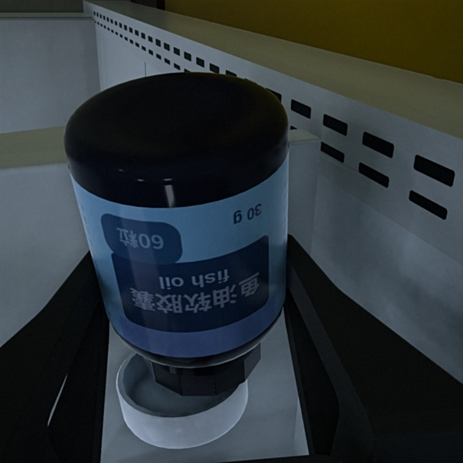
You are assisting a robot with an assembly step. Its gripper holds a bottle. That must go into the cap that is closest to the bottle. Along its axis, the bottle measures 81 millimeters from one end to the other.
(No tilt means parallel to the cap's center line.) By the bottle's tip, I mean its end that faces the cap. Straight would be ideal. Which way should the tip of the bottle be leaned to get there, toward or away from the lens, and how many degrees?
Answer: Toward the lens, 11°
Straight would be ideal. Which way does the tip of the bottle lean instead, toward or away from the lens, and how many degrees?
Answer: Away from the lens, 11°
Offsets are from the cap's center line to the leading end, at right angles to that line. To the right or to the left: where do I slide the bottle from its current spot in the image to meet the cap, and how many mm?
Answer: To the left, 7.9 mm
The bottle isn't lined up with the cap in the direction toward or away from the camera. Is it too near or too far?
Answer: Too near
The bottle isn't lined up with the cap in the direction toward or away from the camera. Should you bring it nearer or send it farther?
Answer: Farther
